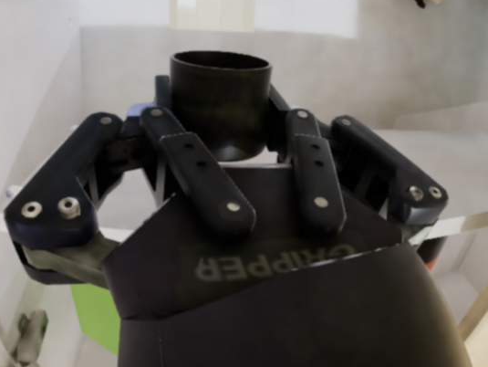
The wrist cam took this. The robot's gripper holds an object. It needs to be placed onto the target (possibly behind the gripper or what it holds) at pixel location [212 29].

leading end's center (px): (221, 58)
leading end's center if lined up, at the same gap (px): (211, 54)
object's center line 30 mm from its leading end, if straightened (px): (218, 122)
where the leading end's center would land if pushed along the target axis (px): (222, 30)
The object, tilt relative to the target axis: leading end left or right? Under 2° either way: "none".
none
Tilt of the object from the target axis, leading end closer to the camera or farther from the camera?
closer
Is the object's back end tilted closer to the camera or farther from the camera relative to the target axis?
farther
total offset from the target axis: 15 mm
